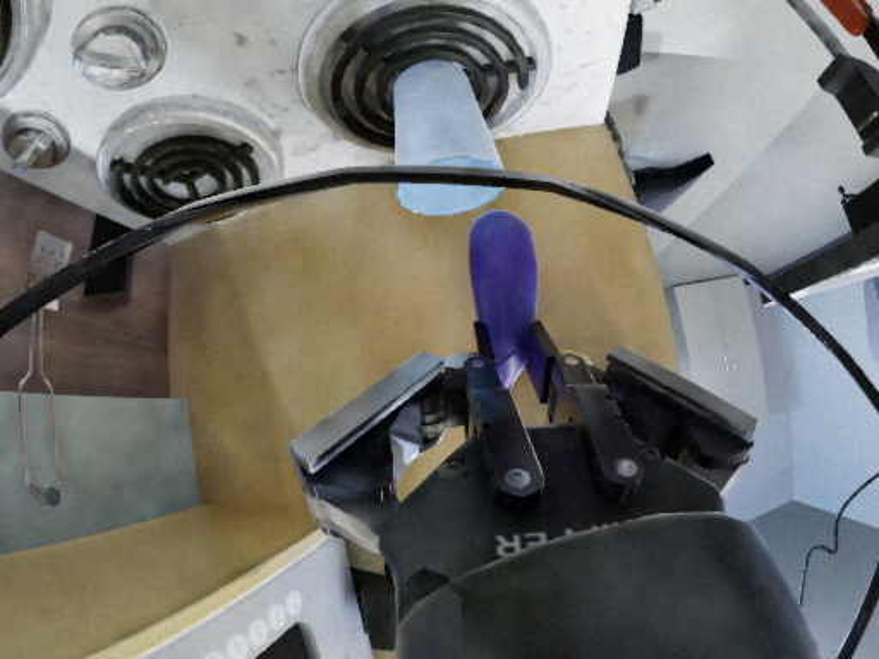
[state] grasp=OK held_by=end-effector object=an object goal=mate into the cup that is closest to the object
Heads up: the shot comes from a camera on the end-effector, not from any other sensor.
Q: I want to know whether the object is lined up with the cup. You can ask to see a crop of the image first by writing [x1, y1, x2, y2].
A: [330, 70, 670, 410]
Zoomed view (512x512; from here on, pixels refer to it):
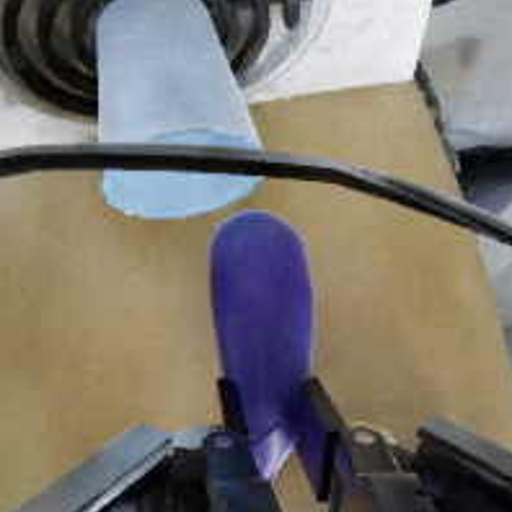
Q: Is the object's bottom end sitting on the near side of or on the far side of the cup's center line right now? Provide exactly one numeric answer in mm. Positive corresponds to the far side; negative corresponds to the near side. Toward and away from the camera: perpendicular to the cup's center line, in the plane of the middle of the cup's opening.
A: 18.7
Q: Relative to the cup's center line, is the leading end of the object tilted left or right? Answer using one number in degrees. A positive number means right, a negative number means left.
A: 6.0
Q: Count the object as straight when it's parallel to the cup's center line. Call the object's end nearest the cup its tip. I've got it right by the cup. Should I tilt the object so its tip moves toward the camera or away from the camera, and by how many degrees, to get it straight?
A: Tip away from the camera, 10.2°
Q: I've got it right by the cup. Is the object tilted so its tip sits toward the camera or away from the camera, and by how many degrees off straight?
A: Tip toward the camera, 10.2°
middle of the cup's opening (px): (184, 179)
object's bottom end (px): (251, 211)
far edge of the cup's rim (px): (195, 214)
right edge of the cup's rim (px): (264, 163)
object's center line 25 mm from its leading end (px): (259, 290)
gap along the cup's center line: 5.2 mm
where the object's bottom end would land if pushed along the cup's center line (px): (248, 197)
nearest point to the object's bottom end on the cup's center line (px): (187, 194)
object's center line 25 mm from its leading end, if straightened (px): (267, 285)
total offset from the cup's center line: 25.7 mm
